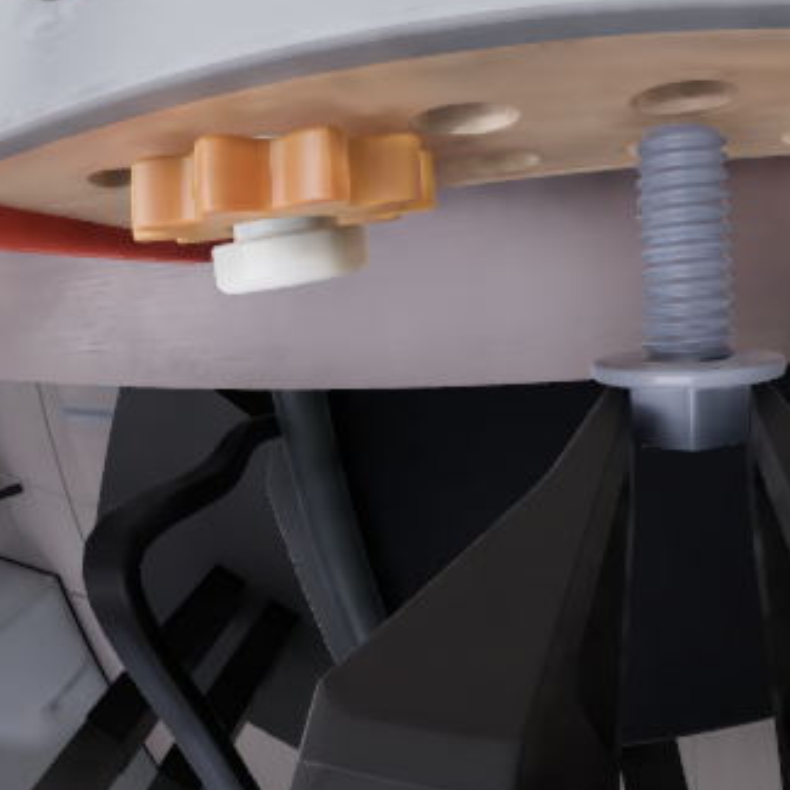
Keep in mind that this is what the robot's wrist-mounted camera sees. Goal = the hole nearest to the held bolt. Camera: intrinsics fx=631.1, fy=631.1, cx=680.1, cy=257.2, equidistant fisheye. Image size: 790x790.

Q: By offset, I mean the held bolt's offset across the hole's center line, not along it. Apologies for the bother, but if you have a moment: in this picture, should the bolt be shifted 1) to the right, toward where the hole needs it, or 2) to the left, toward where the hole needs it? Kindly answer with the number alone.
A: 1
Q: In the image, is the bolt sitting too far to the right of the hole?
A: No
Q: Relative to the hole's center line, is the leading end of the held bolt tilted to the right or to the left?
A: Right
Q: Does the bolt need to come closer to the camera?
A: Yes.
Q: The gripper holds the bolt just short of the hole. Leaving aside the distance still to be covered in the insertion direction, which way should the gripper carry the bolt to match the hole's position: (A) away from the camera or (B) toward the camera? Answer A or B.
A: B
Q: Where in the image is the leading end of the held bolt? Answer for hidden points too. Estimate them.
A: x=684, y=132
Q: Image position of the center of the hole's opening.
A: x=684, y=97
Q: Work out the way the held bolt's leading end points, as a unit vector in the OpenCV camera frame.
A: [-0.03, -1.00, 0.05]
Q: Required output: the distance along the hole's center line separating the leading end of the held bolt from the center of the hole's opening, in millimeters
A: 3.3
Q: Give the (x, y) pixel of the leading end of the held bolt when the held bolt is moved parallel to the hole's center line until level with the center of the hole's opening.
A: x=681, y=114
